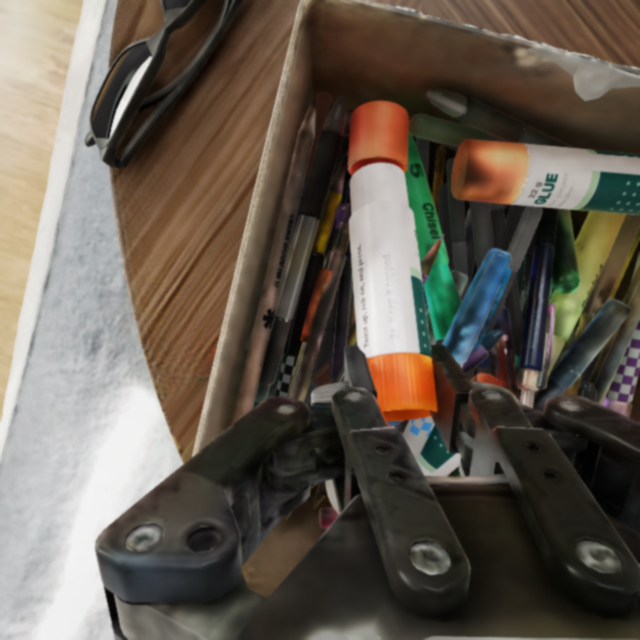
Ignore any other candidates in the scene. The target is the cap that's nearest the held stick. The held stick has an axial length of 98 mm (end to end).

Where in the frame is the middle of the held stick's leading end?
(377, 181)
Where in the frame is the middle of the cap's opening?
(377, 170)
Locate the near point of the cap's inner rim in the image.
(377, 157)
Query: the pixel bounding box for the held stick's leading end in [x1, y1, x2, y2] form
[349, 162, 405, 198]
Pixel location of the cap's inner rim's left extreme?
(350, 169)
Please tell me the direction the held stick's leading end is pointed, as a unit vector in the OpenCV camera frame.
[-0.04, -0.93, 0.36]
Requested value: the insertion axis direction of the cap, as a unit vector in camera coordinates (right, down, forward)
[0.05, -0.99, 0.10]
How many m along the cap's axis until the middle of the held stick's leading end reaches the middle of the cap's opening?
0.0086 m
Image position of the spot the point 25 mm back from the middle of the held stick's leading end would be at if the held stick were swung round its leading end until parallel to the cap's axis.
(374, 238)
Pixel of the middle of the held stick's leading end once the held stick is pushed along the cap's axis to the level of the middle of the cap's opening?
(377, 162)
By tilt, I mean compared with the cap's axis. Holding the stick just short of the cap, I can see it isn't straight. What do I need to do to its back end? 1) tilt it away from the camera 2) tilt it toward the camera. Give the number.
1
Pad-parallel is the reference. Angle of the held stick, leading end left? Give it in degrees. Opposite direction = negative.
2
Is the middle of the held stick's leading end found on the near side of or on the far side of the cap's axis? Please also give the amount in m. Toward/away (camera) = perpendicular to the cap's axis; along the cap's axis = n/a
0.0078 m to the near side
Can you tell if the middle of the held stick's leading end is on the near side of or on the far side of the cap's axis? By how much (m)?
0.0078 m to the near side
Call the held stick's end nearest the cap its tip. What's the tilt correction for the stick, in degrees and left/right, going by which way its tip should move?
7° right
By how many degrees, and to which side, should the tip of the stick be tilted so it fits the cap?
7° to the right
